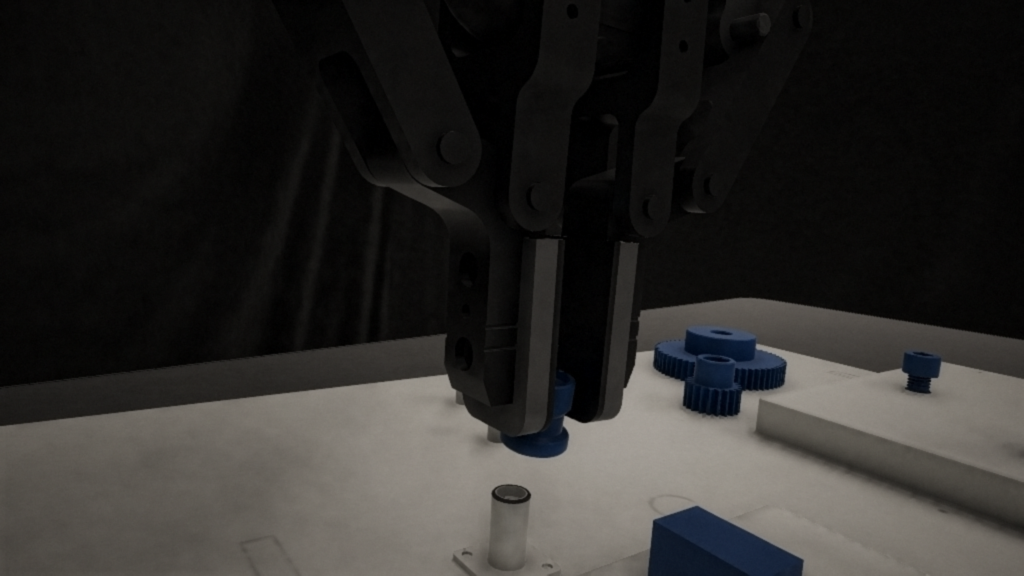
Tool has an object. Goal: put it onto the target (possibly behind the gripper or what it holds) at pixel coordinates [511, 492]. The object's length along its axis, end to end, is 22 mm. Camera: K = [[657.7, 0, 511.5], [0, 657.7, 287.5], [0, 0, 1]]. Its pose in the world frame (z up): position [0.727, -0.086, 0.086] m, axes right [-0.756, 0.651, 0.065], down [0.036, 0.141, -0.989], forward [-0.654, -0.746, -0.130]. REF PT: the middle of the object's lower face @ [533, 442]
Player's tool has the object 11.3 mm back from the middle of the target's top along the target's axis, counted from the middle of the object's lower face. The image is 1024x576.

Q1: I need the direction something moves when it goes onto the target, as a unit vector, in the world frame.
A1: [0.00, 0.00, -1.00]
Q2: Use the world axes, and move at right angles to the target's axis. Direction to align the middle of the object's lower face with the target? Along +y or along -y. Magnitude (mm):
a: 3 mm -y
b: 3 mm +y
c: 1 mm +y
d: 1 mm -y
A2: a
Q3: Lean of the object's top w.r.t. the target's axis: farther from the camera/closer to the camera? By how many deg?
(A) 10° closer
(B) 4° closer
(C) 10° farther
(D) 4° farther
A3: B
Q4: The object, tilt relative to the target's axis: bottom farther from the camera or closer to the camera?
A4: farther
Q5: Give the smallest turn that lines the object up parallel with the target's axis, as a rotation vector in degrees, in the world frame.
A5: [6, 0, 0]
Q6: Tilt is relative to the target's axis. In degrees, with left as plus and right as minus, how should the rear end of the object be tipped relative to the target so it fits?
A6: +4°
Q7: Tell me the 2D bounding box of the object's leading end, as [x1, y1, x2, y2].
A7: [499, 428, 567, 459]
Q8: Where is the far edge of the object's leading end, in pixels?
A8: [534, 429]
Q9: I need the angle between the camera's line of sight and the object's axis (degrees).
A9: 66°
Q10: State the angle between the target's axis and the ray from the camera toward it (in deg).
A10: 65°
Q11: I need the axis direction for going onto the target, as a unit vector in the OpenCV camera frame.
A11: [-0.07, 0.99, 0.13]
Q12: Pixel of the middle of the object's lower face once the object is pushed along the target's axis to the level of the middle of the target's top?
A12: [529, 494]
